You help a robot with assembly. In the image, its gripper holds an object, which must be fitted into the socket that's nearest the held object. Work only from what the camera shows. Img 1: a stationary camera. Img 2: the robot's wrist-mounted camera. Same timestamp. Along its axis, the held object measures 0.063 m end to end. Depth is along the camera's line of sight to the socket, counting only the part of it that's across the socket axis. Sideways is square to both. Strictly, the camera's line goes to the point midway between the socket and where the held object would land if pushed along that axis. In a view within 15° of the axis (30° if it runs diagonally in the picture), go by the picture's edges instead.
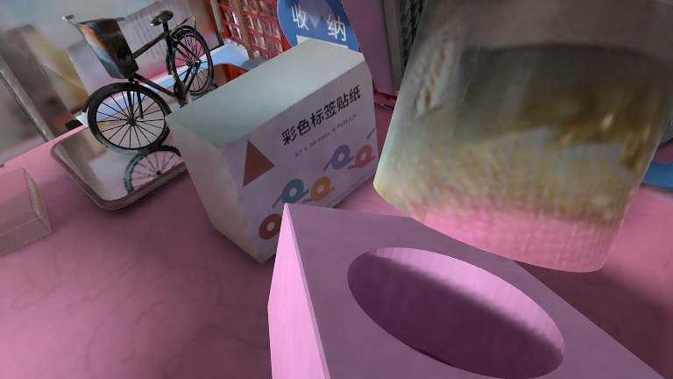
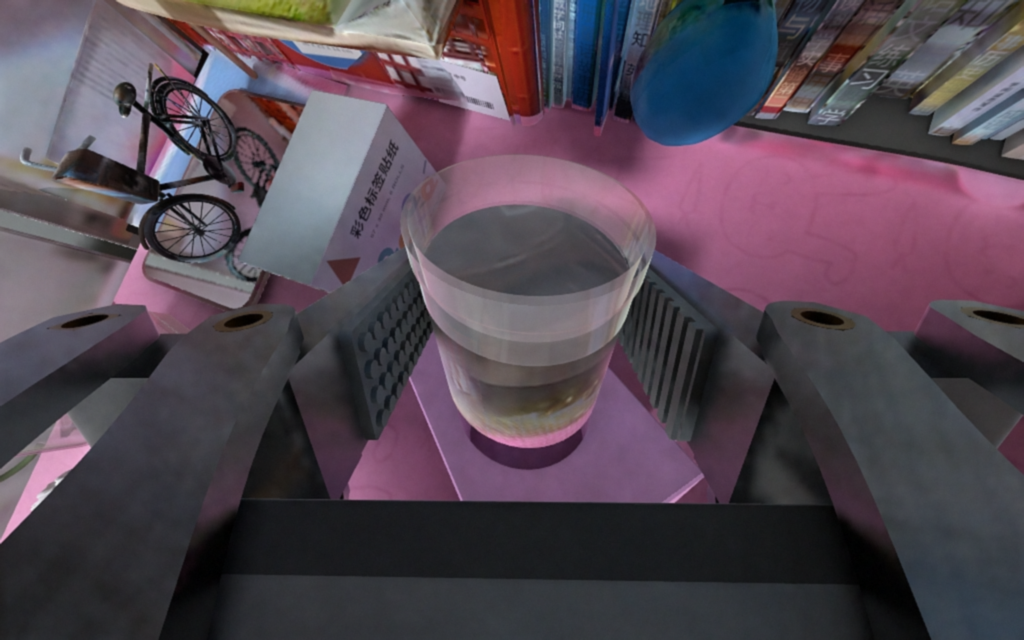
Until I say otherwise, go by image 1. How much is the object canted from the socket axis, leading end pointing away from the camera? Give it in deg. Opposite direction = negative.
-1
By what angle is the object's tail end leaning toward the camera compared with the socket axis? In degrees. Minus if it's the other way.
-1
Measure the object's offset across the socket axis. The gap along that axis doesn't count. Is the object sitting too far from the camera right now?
No
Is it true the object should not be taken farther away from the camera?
No
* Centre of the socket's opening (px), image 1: [448, 297]
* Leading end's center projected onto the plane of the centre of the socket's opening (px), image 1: [450, 302]
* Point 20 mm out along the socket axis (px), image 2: [520, 370]
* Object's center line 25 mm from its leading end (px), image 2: [522, 324]
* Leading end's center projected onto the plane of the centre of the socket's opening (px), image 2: [524, 403]
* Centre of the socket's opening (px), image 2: [522, 396]
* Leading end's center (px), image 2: [521, 371]
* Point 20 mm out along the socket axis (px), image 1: [470, 224]
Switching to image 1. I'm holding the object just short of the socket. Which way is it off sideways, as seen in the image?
Right.
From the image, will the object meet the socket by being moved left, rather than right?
Yes
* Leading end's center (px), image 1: [476, 215]
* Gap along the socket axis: 23.2 mm
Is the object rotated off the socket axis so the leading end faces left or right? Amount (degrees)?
3 deg left
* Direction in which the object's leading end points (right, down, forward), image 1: [-0.24, 0.93, 0.26]
